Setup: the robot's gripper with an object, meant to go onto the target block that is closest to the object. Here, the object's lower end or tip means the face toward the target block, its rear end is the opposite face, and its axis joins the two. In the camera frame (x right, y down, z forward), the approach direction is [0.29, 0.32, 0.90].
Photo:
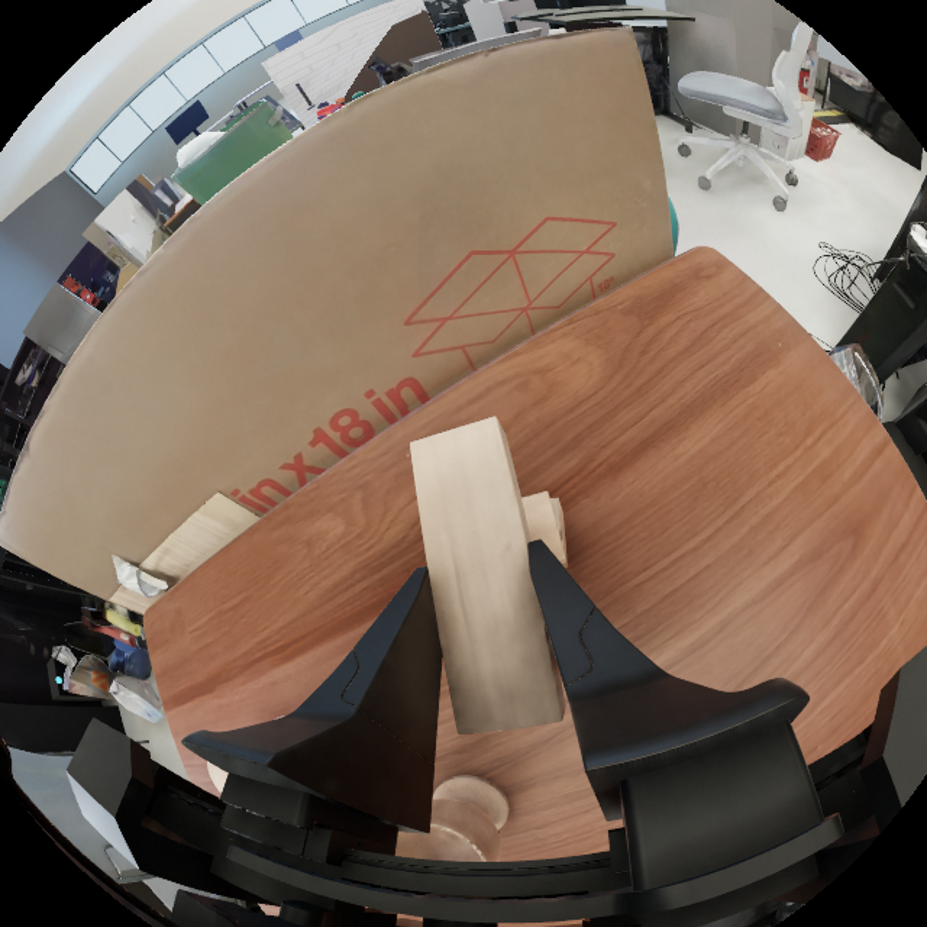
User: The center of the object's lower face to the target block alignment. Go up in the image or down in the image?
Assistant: up

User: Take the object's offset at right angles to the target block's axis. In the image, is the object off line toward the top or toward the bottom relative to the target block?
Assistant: Toward the bottom
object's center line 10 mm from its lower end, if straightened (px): [483, 574]
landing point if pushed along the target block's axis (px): [508, 579]
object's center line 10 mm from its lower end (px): [483, 574]
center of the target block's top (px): [520, 533]

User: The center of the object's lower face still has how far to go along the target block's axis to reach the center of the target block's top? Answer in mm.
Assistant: Hard to tell when looking along the axis: about 23 to 39 mm. A look from the side would settle it.
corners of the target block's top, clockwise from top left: [477, 508], [548, 489], [566, 560], [491, 578]
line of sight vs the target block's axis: 12°
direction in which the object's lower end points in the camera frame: [0.29, 0.33, 0.90]
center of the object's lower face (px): [491, 575]
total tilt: 0°
